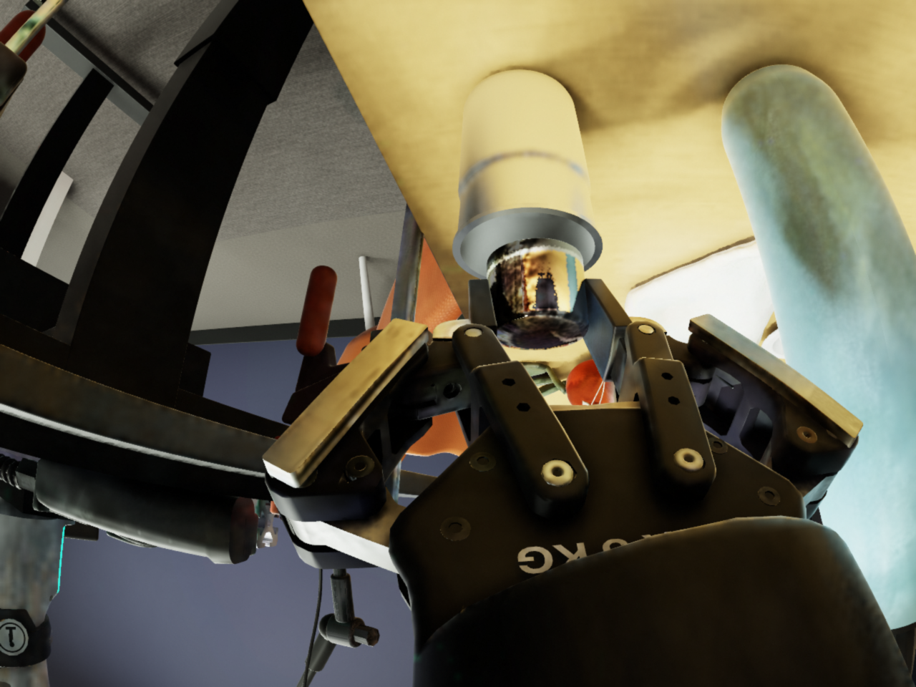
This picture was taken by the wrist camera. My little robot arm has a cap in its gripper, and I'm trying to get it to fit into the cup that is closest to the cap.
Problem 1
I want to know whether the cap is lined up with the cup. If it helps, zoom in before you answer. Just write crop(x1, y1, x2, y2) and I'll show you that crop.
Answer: crop(390, 130, 670, 410)
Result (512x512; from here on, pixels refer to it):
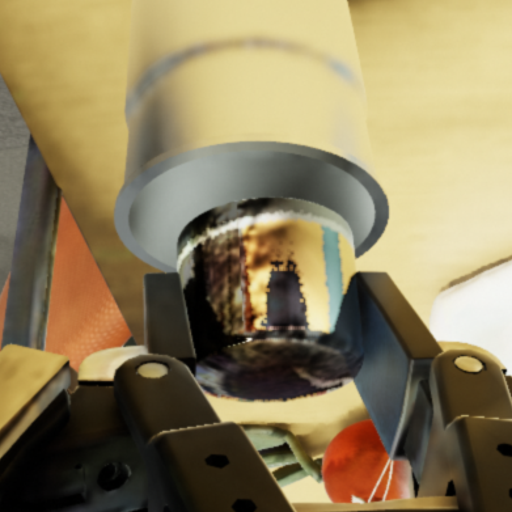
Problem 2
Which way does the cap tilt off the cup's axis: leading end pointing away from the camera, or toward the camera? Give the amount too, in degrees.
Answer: Toward, 0.2 deg
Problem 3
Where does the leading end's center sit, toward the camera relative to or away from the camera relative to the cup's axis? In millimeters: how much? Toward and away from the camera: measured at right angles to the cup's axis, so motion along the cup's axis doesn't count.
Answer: Away, 4.8 mm
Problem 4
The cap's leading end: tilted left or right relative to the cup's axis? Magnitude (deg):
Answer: Left, 0.6 deg
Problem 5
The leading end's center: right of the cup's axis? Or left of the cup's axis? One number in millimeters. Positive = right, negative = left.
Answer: 2.6
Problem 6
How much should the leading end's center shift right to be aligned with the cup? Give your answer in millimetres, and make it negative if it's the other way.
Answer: -2.6
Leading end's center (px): [264, 241]
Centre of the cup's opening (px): [251, 219]
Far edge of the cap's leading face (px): [266, 281]
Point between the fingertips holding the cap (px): [265, 314]
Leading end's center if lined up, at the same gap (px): [252, 230]
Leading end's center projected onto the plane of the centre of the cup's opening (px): [264, 230]
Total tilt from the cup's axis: 0.6 deg
